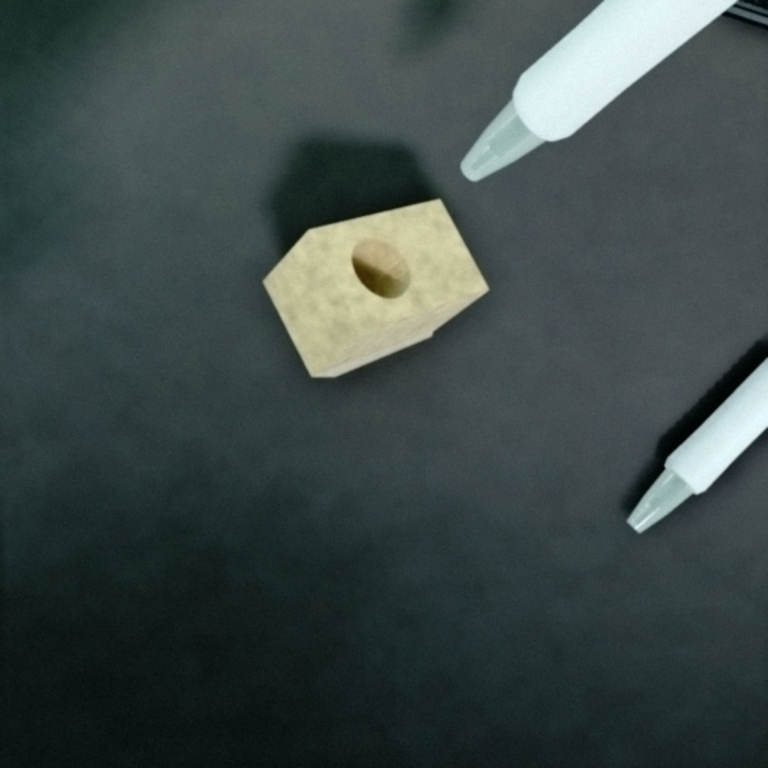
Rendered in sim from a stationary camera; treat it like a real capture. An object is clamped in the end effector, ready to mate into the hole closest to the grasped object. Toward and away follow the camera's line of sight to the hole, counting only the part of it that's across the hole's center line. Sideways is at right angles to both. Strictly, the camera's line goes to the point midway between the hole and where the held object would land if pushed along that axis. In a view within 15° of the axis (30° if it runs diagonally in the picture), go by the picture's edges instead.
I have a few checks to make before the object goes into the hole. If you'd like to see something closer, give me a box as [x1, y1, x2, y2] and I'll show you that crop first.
[300, 0, 680, 380]
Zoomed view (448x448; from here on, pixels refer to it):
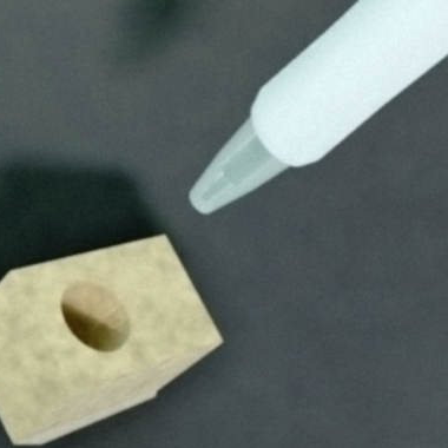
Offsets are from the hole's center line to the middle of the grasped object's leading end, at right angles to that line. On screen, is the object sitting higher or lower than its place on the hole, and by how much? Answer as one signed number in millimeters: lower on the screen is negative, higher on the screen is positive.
+2.0 mm
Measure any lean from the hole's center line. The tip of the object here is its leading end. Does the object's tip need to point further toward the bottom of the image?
Yes
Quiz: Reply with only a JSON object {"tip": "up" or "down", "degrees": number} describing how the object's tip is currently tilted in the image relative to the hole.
{"tip": "up", "degrees": 2}
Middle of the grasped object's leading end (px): (201, 200)
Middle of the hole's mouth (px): (96, 315)
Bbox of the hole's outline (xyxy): [60, 279, 130, 352]
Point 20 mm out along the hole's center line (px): (164, 253)
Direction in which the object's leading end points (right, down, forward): [-0.55, 0.35, 0.76]
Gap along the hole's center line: 30.5 mm
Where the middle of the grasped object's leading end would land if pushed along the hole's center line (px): (92, 302)
